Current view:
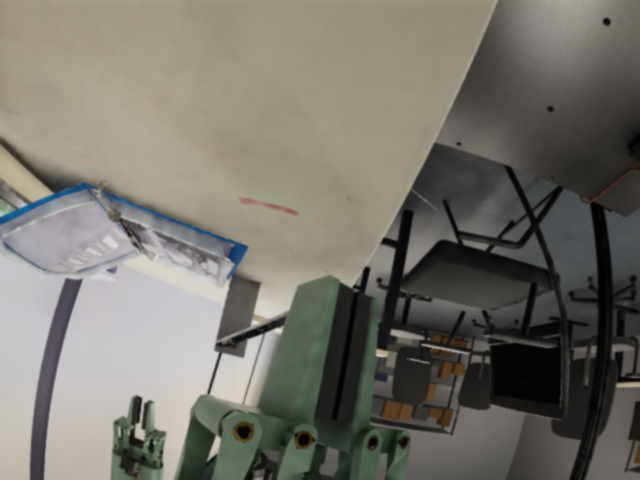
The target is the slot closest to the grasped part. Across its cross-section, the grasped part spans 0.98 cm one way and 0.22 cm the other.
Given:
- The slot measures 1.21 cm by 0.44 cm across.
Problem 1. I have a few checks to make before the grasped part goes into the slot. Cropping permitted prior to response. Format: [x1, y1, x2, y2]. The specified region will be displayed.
[160, 300, 260, 400]
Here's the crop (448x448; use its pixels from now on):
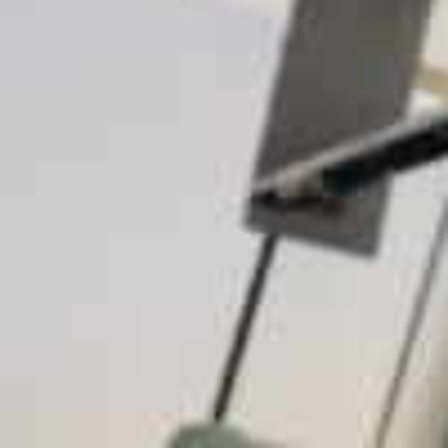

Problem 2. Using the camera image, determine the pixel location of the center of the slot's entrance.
(311, 202)

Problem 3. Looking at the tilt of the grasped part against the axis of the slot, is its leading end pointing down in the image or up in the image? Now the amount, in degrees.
14 degrees down

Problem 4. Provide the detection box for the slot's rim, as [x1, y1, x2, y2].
[275, 182, 346, 222]

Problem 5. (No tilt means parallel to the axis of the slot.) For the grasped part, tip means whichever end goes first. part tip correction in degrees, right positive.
21

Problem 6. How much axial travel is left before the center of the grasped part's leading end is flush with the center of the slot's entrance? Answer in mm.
Hard to tell from nearly end-on: about 0 to 25 mm. A look from the side would help.

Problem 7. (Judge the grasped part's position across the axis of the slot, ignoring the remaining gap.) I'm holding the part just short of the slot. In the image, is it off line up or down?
up

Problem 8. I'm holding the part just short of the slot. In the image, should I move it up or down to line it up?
down

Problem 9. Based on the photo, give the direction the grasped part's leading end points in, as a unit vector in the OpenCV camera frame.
[-0.65, 0.43, 0.63]

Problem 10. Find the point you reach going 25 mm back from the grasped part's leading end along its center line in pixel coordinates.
(329, 176)

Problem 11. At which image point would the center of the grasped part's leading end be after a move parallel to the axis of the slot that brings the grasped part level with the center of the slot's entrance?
(264, 191)
